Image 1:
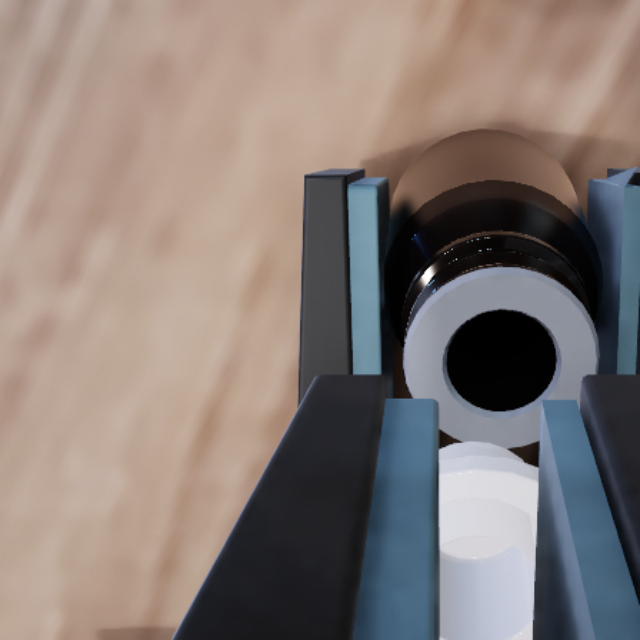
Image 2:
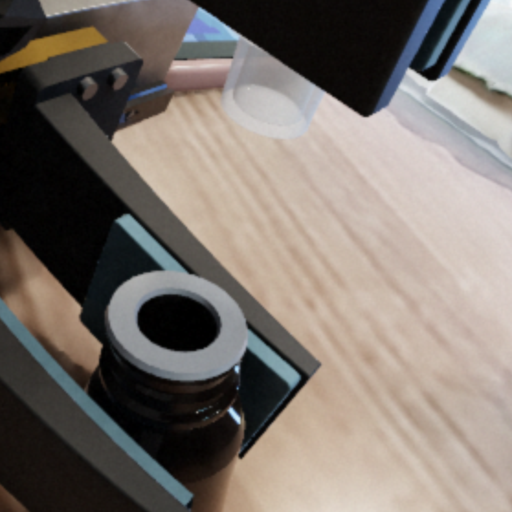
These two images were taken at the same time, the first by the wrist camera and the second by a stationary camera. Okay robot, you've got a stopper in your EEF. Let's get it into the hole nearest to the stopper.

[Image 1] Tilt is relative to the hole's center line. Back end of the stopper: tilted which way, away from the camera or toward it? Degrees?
Toward the camera, 4.2°

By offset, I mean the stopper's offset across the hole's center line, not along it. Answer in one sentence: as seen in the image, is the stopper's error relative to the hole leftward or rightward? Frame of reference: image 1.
Its error is leftward.

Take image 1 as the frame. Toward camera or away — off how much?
3.1 mm toward the camera.

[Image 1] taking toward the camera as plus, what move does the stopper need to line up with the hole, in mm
-3.1 mm

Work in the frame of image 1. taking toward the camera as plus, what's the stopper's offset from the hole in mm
+3.1 mm
